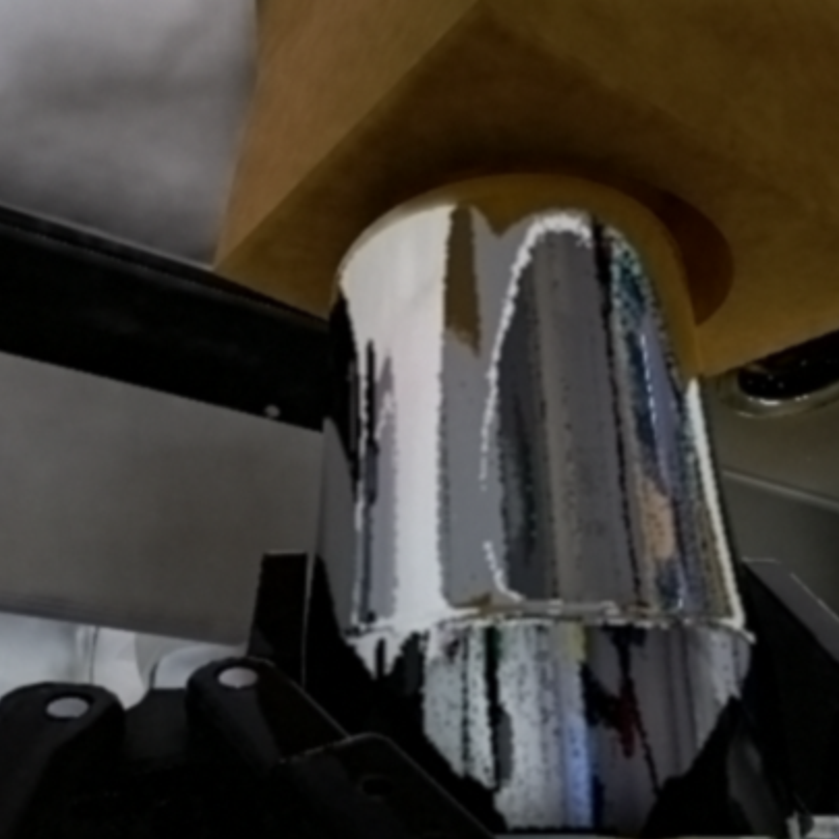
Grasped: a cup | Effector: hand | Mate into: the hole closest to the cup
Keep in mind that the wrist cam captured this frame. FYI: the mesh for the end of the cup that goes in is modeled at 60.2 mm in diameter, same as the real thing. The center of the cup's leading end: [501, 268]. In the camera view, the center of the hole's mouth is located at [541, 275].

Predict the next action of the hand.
Swing the cup's tail end 10° left and 2° away from the camera, pivoting on its leading end. Move the cup 7.2 mm right and 9.9 mm away from the camera. Then guide it straight in.

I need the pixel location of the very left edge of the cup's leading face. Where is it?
[344, 276]

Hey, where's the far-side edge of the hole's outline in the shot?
[527, 356]

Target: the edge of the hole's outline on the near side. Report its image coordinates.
[561, 163]

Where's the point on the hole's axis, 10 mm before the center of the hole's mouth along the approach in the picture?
[535, 325]

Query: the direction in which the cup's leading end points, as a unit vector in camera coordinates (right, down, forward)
[0.01, -0.94, 0.35]

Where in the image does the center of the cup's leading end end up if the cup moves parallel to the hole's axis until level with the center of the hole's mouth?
[505, 241]

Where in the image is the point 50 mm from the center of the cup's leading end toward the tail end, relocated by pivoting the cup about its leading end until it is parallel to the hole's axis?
[460, 548]

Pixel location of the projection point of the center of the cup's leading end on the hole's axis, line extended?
[538, 302]
